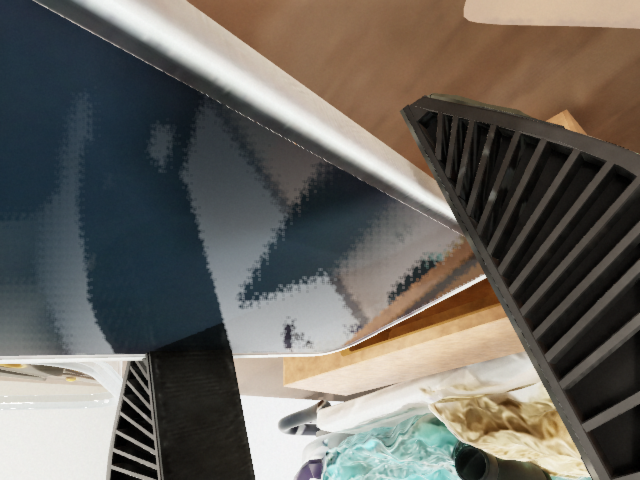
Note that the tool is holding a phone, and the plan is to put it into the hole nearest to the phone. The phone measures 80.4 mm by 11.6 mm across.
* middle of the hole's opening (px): (430, 305)
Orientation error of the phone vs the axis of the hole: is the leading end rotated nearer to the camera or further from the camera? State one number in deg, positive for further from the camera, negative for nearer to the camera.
13.6
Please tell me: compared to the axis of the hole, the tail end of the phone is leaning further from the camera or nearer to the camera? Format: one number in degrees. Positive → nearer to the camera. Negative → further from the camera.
13.6
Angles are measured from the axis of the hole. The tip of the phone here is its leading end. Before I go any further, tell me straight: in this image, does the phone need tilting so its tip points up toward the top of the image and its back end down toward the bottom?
No
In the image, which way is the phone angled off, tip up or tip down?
Tip up
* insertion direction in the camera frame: [0.73, 0.31, 0.60]
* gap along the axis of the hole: 6.1 mm
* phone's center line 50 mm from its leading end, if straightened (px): (308, 259)
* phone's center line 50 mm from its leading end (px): (331, 284)
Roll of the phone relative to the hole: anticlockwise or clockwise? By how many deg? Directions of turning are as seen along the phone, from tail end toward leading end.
anticlockwise, 9.4°
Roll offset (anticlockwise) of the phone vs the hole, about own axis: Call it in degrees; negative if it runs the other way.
9.4
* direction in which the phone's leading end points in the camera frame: [0.60, 0.19, 0.78]
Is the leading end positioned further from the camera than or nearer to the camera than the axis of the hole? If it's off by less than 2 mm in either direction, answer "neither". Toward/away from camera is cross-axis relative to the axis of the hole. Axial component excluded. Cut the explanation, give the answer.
further
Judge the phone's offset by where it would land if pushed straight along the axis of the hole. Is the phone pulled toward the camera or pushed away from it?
pushed
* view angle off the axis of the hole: 37.0°
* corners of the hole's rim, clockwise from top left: (346, 318), (537, 242), (551, 285), (348, 352)
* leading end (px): (412, 299)
